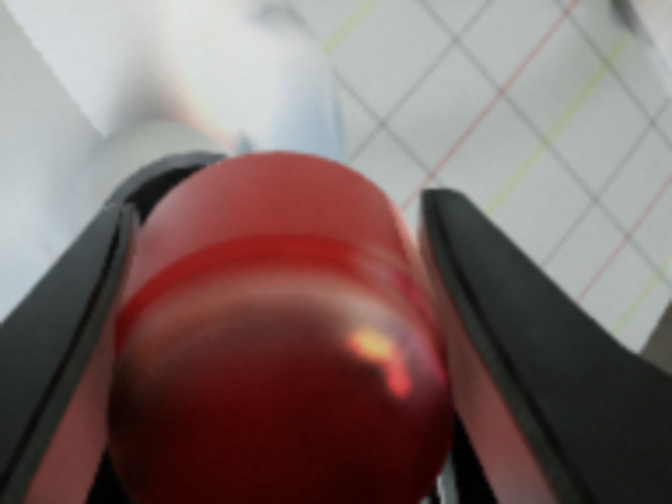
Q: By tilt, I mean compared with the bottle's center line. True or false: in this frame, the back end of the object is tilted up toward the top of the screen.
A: False

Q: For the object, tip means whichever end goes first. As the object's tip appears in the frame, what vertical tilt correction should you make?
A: Tip tilted down

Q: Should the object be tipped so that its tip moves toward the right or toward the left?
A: Its tip should move toward the left.

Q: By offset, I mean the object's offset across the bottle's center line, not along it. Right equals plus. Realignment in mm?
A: -6 mm

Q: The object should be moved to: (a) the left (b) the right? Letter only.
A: a

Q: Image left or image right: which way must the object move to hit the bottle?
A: Image left
